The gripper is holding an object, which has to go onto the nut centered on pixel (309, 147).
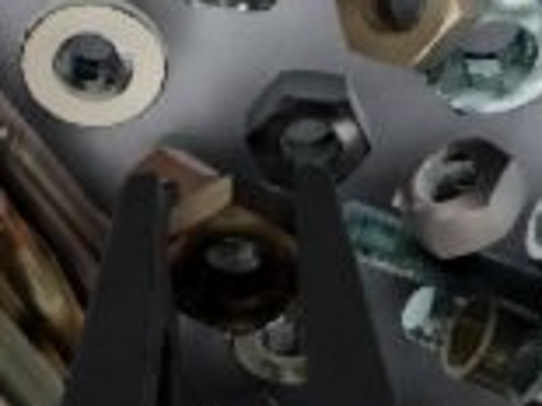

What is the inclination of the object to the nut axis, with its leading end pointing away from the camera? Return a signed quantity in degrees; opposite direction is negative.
9
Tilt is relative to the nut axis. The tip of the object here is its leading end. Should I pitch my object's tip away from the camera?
No.
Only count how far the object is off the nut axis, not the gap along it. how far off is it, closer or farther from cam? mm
farther, 5.7 mm
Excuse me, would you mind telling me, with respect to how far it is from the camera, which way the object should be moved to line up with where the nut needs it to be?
Nearer the camera
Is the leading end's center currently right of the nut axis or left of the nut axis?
left
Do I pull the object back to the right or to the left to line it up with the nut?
right
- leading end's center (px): (236, 239)
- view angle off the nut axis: 36°
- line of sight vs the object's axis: 32°
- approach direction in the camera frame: [0.02, -0.64, 0.77]
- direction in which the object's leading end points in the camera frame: [0.03, -0.52, 0.85]
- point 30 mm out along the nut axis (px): (324, 335)
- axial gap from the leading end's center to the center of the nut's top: 8.7 mm
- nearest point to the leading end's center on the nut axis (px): (312, 195)
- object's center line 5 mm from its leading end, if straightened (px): (236, 269)
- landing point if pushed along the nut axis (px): (235, 190)
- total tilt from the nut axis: 9°
